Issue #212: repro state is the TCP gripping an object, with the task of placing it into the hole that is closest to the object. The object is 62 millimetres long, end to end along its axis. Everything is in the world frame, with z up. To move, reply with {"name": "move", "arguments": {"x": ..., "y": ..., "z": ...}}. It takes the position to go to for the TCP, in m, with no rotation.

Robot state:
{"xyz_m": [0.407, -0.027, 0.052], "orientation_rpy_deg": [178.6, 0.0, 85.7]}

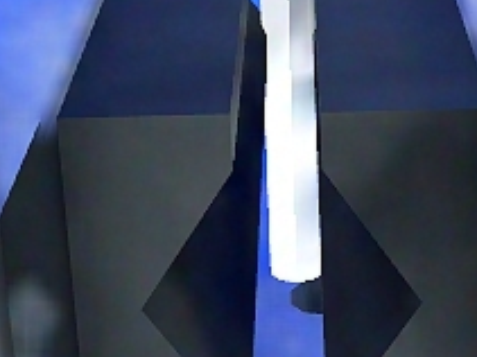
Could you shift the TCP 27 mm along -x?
{"name": "move", "arguments": {"x": 0.380, "y": -0.027, "z": 0.052}}

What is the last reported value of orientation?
[178.6, 0.0, 85.7]
